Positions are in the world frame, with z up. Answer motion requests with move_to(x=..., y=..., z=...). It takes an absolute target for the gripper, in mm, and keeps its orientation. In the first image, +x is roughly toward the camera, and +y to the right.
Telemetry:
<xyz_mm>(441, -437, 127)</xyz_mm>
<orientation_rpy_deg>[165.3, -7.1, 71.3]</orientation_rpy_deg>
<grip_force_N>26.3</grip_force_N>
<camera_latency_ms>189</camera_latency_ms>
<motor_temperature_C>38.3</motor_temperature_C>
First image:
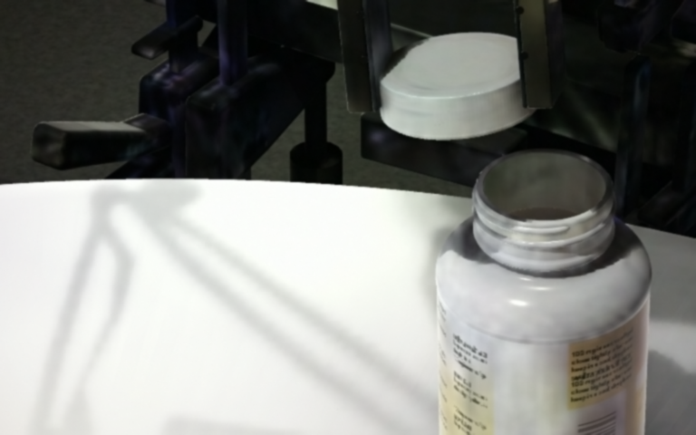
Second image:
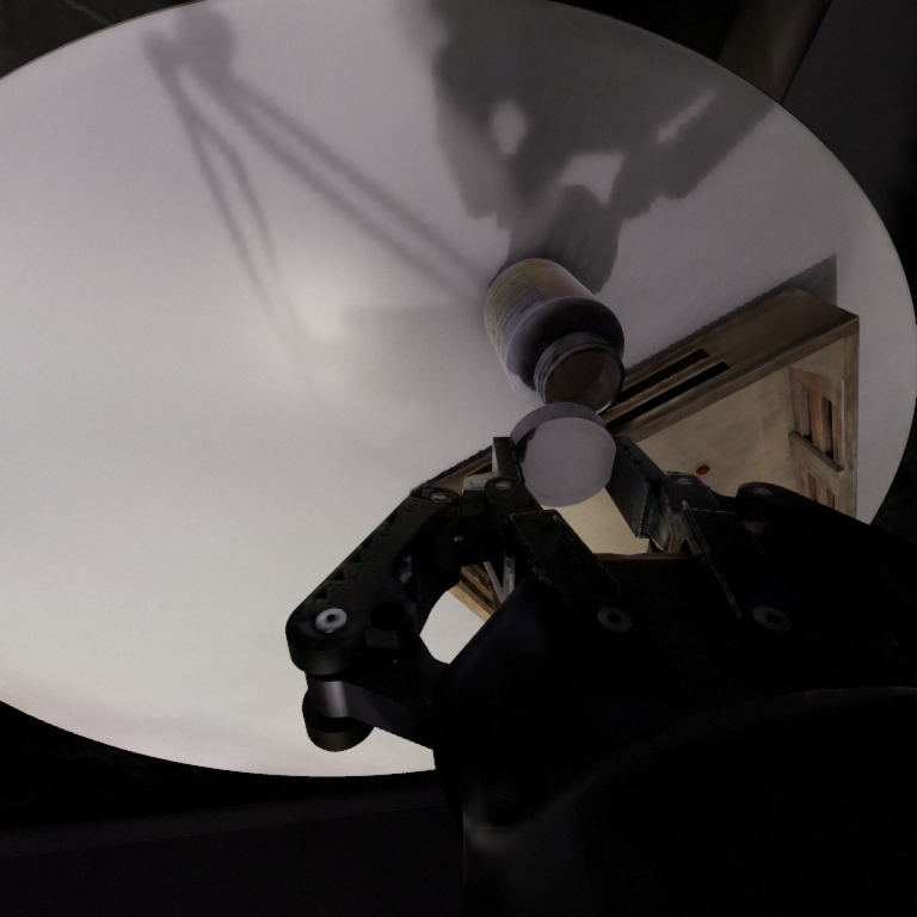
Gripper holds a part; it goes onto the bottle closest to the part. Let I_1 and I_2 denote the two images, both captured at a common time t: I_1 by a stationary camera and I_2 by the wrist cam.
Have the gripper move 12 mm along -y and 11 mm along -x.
move_to(x=430, y=-449, z=127)
